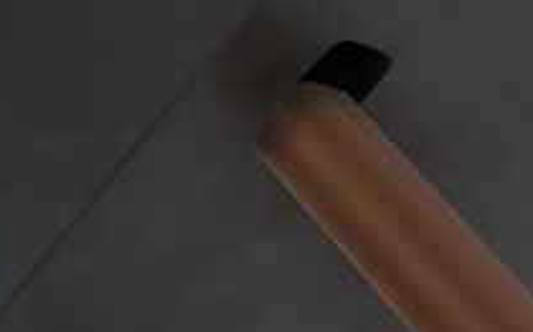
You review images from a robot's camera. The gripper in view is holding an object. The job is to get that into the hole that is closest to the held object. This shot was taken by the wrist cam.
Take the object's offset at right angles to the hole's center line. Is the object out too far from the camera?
No
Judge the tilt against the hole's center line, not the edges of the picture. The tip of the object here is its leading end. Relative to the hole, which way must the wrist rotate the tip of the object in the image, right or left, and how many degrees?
Right, 5 degrees
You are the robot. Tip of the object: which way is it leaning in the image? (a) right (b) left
b
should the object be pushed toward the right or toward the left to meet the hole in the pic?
toward the right
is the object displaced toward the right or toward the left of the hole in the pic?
toward the left
